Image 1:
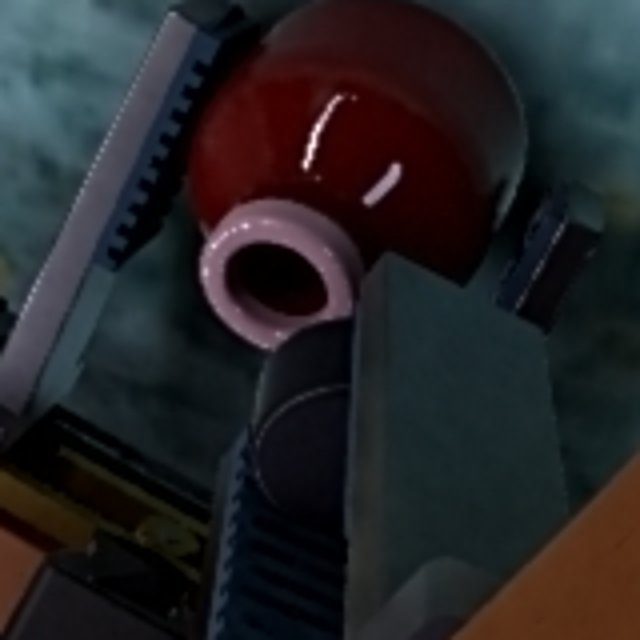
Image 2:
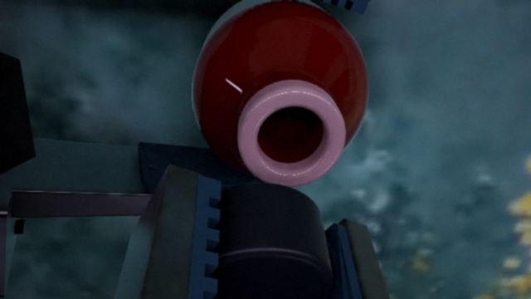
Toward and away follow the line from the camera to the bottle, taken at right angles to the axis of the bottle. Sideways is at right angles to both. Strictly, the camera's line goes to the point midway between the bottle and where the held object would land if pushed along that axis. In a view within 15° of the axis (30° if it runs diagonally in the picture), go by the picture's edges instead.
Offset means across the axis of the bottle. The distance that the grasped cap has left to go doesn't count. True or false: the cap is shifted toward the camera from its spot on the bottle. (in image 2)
False
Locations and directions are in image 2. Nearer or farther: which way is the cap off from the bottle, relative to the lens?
Farther
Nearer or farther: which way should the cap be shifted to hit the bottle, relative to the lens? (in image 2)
Nearer
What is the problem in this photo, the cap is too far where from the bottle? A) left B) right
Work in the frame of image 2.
A
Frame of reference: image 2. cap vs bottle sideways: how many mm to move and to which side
9.3 mm, right
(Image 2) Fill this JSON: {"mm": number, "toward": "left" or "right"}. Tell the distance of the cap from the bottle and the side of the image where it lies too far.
{"mm": 9.3, "toward": "left"}
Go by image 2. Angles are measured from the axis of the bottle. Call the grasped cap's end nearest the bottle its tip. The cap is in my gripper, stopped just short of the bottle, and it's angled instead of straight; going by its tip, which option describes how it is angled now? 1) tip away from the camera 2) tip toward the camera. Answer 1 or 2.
2
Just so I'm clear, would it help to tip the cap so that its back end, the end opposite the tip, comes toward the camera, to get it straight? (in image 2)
Yes
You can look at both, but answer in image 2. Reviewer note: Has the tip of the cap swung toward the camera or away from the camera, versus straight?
The tip has swung 14° toward the camera.
